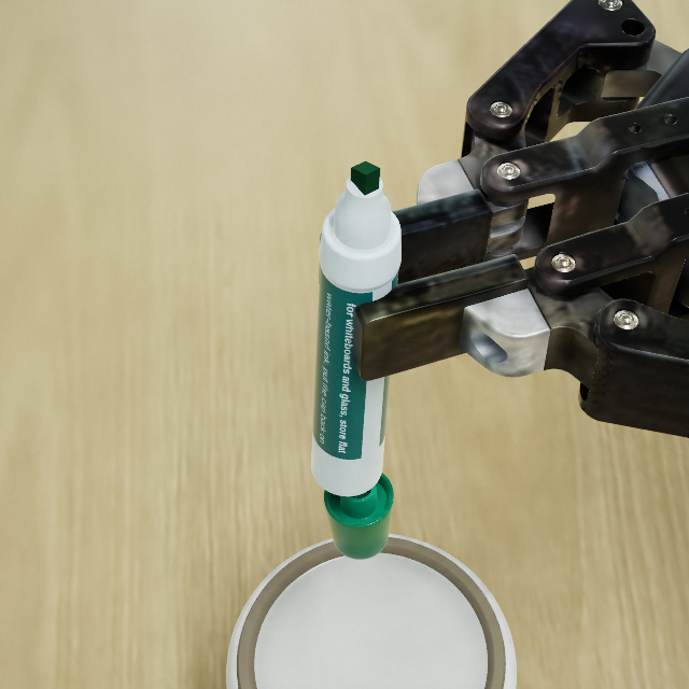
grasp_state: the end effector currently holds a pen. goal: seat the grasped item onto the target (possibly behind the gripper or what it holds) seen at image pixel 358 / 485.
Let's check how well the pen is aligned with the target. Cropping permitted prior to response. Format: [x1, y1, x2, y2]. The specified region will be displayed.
[260, 400, 420, 560]
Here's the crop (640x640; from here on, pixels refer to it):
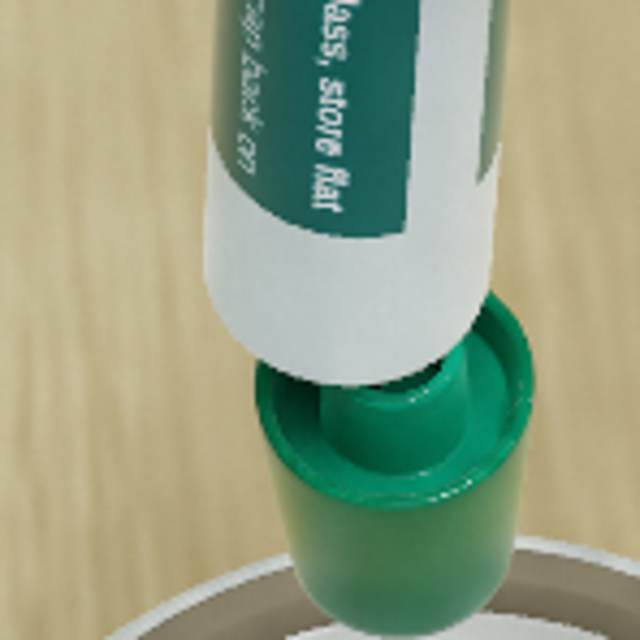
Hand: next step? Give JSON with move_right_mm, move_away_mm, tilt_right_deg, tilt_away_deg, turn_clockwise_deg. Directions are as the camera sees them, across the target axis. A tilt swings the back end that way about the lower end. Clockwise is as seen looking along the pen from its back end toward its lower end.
{"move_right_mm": 2.8, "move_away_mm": 1.6, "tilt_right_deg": -4, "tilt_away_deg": -2, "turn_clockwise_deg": 0}
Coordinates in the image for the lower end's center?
(346,265)
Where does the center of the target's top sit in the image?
(393,343)
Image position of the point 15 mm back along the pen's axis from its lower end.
(354,138)
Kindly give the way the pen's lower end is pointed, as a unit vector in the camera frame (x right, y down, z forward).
[-0.03, 0.59, 0.81]
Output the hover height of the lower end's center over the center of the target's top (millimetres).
13.2
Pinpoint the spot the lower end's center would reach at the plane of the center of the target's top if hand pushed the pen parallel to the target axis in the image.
(351,366)
